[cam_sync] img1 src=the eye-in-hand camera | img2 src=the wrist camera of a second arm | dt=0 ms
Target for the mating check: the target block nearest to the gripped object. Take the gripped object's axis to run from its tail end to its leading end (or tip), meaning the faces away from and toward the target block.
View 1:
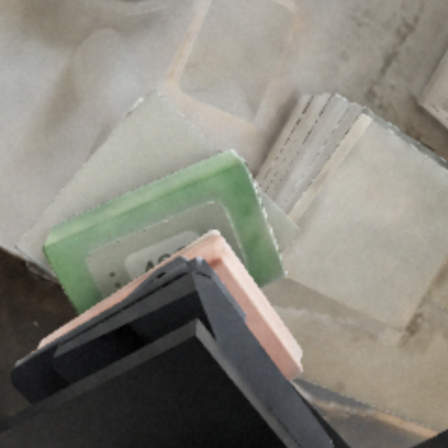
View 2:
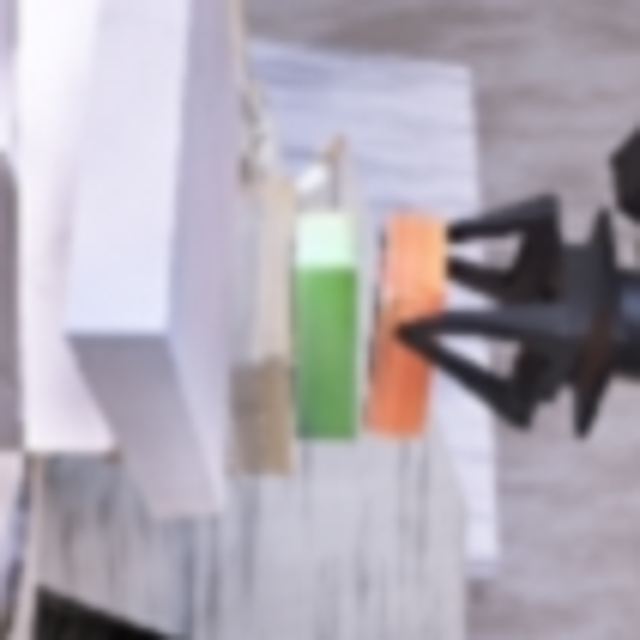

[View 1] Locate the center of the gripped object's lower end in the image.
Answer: [164, 339]
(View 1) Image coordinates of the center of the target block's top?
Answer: [167, 264]
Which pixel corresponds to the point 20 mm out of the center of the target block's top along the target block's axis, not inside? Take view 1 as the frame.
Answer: [171, 284]
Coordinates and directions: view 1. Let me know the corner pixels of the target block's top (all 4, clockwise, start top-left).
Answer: [39, 248], [246, 160], [288, 277], [99, 354]
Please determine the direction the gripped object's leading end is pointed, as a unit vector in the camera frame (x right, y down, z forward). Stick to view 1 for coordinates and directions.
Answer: [0.00, -0.35, 0.94]
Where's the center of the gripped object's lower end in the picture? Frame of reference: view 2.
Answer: [374, 323]
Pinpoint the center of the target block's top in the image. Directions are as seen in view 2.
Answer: [357, 325]
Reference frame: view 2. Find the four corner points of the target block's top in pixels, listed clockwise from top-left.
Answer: [358, 209], [358, 264], [357, 442], [357, 378]
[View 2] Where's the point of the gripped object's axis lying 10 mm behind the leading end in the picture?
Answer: [393, 325]
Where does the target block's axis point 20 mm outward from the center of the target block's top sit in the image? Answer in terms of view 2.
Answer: [399, 325]
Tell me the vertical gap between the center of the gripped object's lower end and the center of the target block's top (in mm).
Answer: 8 mm
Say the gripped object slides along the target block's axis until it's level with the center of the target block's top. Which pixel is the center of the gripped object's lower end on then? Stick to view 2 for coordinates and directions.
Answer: [357, 323]
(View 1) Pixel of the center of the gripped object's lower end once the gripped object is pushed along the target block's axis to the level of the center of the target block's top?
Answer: [162, 329]
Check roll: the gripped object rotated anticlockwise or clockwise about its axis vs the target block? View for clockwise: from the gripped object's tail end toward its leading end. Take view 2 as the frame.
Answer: Anticlockwise
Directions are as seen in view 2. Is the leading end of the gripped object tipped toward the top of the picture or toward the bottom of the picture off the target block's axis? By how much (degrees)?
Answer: Up, 6 degrees
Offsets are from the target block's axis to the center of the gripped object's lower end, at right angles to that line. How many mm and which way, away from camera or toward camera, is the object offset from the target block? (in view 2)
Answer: 33 mm away from the camera.
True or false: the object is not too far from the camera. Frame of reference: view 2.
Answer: False
